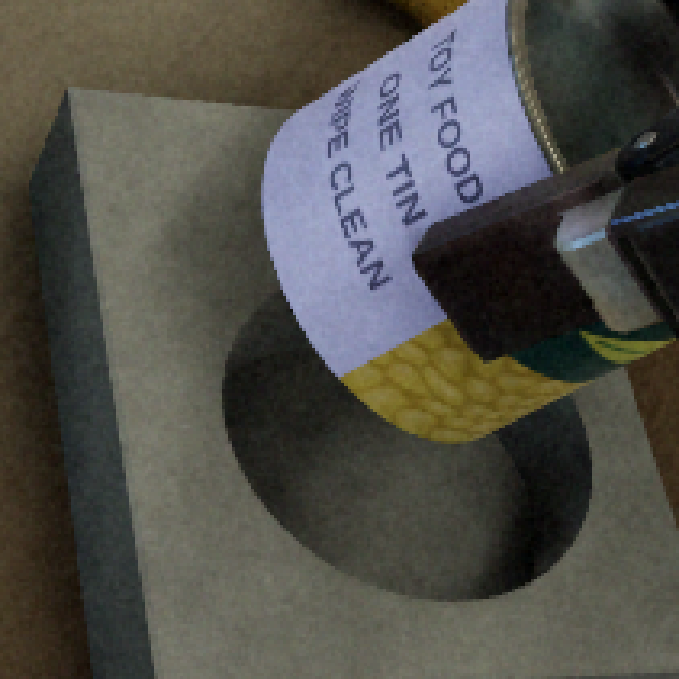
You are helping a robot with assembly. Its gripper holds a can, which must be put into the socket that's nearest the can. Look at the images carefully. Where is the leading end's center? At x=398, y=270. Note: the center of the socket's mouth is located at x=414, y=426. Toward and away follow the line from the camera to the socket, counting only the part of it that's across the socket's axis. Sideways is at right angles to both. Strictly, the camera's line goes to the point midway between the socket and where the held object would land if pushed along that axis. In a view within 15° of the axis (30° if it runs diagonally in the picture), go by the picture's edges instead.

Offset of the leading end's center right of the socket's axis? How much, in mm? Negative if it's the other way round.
-16.6
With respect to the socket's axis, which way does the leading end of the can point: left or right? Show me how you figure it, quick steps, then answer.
Leading end at x=398, y=270
50 mm back along its center line: x=623, y=141
If it were straight, that would be at x=515, y=76
The difference has a component of 126.2 px right
At about 6.35 px/mm, that's 126.2 / 6.35 = 19.9 mm
Its upper end leans asin(19.9 / 50) = 23° that way, so its leading end points left
Answer: left
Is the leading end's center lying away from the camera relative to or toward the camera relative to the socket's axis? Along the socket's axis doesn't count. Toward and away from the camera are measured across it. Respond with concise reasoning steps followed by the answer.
Leading end at x=398, y=270, socket at x=414, y=426
Gap along the axis ≈ 15.4 mm
Pushed straight in, it lands at x=366, y=323
Its miss has a component of 61.9 px away from the camera
Scale that way ≈ 4.3 px/mm
Offset = 61.9 / 4.3 = 14.4 mm
Answer: away
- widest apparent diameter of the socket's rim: 395 px
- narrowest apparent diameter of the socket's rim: 300 px
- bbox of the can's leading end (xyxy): [259, 103, 522, 443]
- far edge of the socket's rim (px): x=486, y=306
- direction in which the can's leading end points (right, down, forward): [-0.77, 0.43, 0.47]
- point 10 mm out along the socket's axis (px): x=436, y=393
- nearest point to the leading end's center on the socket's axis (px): x=448, y=374
